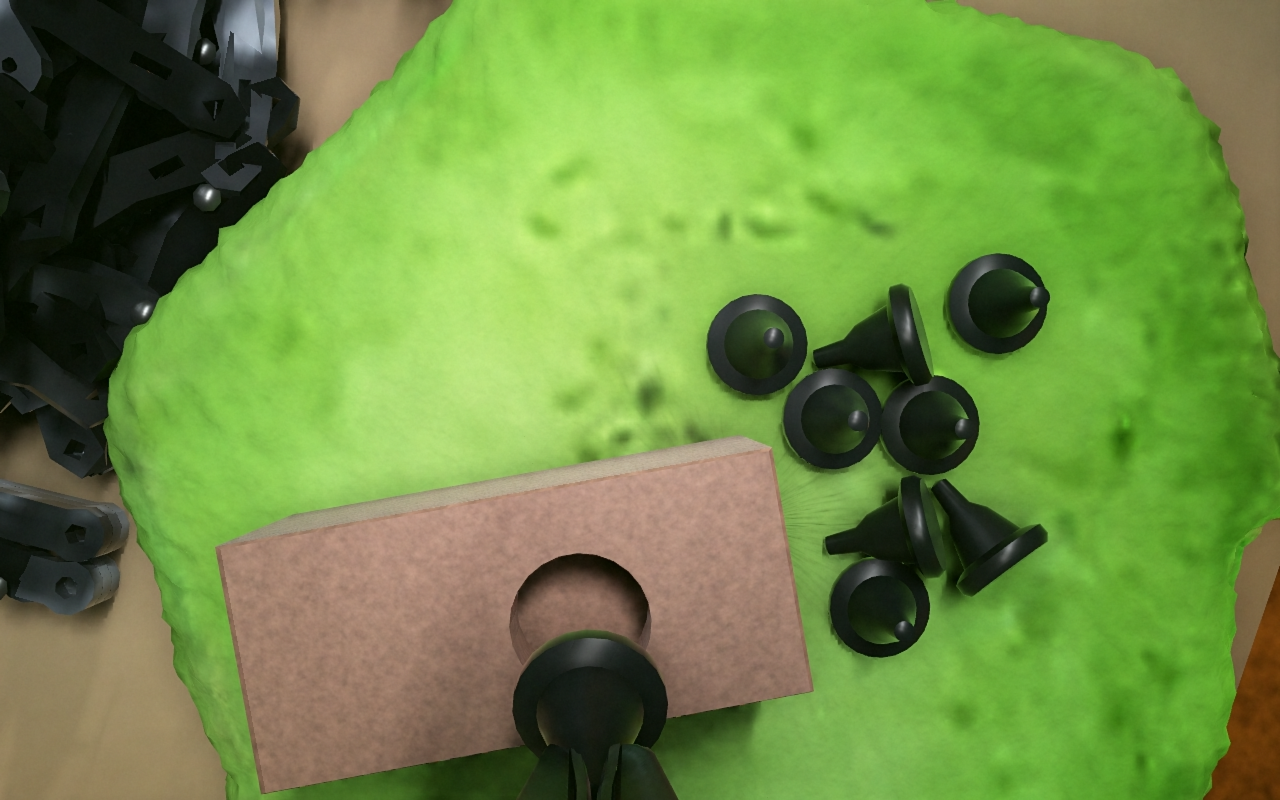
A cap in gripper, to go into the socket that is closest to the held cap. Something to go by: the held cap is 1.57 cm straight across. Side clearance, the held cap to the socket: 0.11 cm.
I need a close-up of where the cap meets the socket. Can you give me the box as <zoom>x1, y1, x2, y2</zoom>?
<zoom>460, 480, 780, 800</zoom>
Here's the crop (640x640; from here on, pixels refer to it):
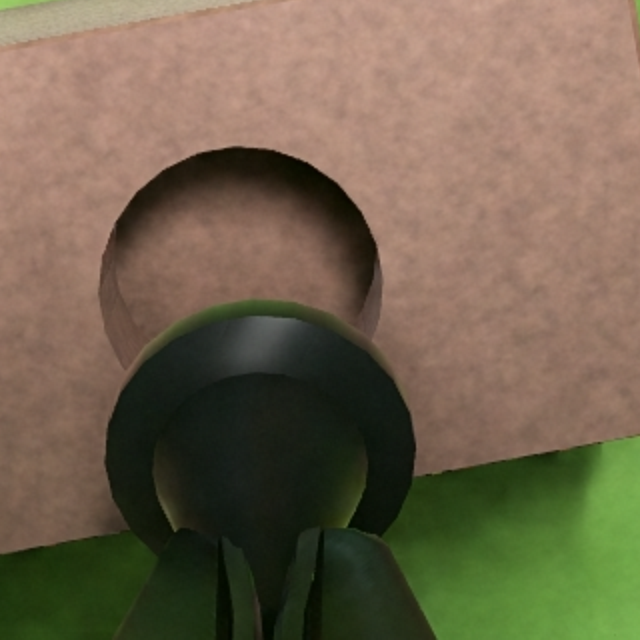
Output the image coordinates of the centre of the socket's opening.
(241, 288)
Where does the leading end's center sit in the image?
(261, 426)
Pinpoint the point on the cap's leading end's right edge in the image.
(413, 424)
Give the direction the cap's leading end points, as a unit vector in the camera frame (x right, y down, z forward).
[-0.03, -0.27, 0.96]
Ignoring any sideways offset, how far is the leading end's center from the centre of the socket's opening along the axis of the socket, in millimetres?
Can't tell exactly from nearly end-on: about 12 to 26 mm. A look from the side would help.
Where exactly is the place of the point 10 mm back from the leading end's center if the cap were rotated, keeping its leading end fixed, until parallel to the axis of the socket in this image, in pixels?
(257, 493)
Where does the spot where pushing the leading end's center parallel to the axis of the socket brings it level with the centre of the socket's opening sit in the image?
(267, 315)
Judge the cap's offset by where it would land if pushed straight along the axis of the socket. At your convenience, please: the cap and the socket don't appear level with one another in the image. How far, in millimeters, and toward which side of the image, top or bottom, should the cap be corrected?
Toward the top, 1.8 mm
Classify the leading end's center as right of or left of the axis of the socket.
Right
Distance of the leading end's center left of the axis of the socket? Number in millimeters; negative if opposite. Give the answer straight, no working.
-1.7
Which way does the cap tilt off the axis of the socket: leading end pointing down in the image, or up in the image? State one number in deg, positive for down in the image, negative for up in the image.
-15
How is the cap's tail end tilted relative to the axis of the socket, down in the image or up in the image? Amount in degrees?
Down, 15 degrees
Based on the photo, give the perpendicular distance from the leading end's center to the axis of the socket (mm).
2.4 mm
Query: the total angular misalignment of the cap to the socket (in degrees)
15 degrees
